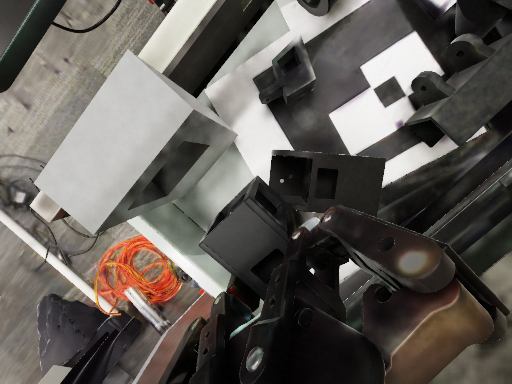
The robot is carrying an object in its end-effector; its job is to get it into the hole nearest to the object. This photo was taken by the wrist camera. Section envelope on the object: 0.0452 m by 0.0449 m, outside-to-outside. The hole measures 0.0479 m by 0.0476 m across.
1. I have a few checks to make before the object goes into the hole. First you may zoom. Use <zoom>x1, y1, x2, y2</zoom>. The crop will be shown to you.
<zoom>50, 70, 340, 360</zoom>
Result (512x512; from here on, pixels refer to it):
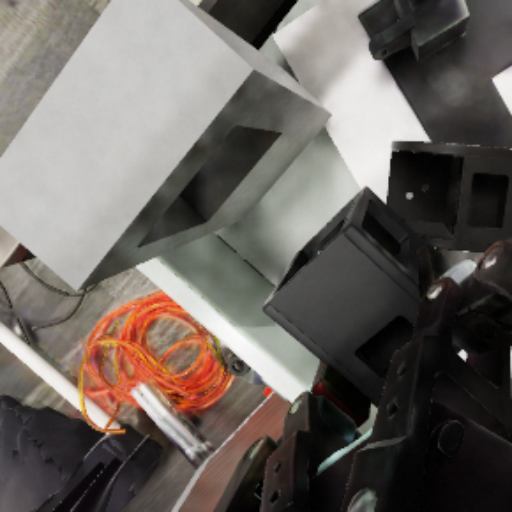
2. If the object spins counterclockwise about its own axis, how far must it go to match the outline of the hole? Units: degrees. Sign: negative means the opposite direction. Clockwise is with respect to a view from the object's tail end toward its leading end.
-9.0
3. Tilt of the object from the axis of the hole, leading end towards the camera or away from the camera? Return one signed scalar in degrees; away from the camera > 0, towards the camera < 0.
-6.6
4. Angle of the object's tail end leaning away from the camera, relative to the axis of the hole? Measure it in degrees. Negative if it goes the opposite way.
6.6
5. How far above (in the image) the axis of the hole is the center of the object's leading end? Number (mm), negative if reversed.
7.8
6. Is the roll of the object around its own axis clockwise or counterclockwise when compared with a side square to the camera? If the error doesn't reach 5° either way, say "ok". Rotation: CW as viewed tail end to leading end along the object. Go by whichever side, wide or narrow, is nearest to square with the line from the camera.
Counterclockwise
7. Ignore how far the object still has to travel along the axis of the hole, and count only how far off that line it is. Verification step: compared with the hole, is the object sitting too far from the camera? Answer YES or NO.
YES
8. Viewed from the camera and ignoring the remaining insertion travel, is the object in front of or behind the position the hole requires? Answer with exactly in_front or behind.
behind
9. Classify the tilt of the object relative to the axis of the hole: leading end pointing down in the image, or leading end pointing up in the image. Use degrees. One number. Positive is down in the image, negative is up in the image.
-0.3
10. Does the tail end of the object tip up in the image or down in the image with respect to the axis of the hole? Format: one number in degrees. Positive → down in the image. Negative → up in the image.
0.3
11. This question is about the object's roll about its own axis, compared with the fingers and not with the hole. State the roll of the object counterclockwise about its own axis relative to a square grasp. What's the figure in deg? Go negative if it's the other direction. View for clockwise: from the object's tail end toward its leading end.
1.4
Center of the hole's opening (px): (219, 182)
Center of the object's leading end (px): (317, 241)
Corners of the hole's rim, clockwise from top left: (235, 124), (282, 132), (207, 221), (135, 248)
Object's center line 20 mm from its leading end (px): (357, 277)
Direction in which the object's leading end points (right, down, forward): [-0.72, -0.68, -0.15]
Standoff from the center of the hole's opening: 38.2 mm
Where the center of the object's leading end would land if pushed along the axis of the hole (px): (239, 171)
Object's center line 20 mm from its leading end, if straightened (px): (358, 277)
